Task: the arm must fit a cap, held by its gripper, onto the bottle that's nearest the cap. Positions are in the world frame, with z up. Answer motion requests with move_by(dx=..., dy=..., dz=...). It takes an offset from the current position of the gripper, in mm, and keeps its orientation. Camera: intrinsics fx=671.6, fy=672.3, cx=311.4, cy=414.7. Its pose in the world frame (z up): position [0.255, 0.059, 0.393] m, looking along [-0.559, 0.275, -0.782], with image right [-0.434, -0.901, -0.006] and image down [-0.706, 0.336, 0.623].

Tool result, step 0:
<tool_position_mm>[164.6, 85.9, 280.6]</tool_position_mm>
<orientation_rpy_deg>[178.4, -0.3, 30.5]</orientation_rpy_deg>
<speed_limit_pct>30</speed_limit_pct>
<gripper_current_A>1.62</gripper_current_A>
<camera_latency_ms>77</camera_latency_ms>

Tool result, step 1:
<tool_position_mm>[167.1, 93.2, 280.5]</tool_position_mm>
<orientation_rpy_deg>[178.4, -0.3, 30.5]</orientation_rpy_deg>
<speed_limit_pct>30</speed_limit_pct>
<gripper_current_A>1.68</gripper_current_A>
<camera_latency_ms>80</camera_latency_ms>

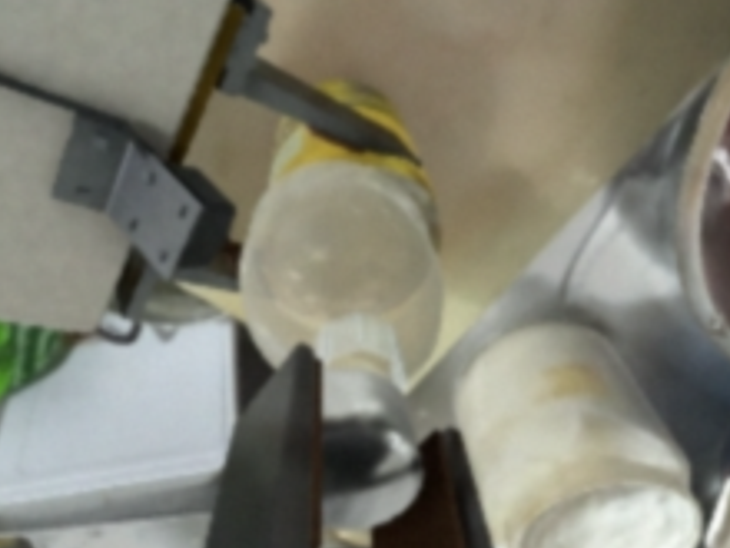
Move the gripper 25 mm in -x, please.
move_by(dx=-25.0, dy=0.0, dz=0.0)
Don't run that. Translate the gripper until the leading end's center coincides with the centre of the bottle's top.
move_by(dx=-6.3, dy=-2.1, dz=-20.6)
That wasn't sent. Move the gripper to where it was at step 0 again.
move_by(dx=-2.5, dy=-7.3, dz=0.1)
